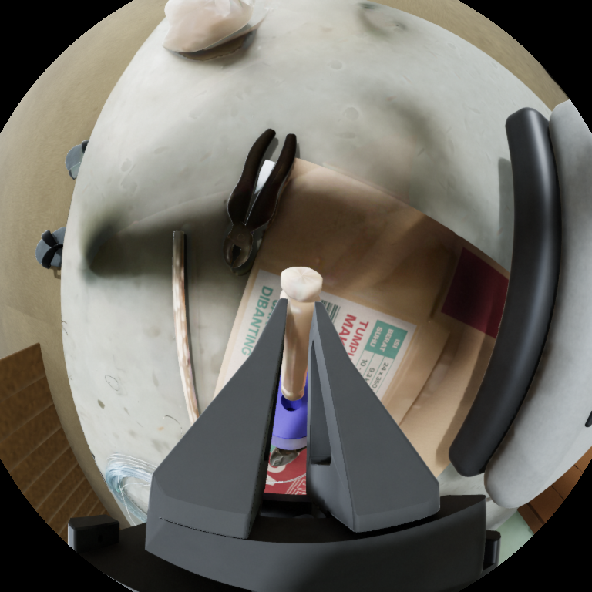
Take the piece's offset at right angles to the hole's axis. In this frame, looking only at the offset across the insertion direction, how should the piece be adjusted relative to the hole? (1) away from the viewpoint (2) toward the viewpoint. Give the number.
1
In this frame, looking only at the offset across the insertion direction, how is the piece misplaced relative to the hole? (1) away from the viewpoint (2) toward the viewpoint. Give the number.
2
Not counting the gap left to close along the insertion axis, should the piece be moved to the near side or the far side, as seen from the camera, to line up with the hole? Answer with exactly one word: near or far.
far
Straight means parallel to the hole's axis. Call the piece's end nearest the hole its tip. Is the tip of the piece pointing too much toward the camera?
Yes
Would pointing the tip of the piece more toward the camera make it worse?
Yes
